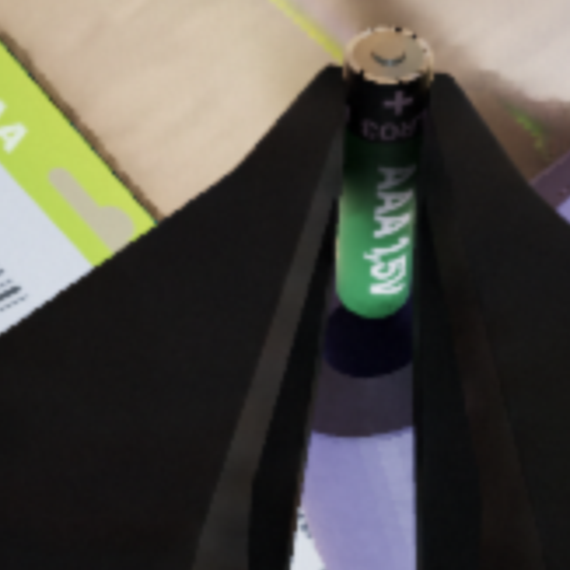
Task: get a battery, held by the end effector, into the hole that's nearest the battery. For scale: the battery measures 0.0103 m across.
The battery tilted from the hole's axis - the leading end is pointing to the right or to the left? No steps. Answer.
left
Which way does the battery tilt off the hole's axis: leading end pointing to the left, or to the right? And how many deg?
11° left
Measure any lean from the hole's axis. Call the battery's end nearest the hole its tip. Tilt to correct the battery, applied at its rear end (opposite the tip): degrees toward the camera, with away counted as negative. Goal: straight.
-16°
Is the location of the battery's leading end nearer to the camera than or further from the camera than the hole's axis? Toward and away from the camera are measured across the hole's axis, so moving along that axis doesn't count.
further
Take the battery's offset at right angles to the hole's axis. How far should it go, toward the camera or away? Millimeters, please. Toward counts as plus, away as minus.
+3.7 mm
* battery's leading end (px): x=373, y=286
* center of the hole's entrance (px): x=376, y=330
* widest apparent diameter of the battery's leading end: 74 px
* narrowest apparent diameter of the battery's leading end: 64 px
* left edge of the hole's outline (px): x=320, y=348
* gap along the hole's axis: 4.2 mm
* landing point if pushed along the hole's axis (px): x=379, y=309
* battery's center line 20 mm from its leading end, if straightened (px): x=341, y=170
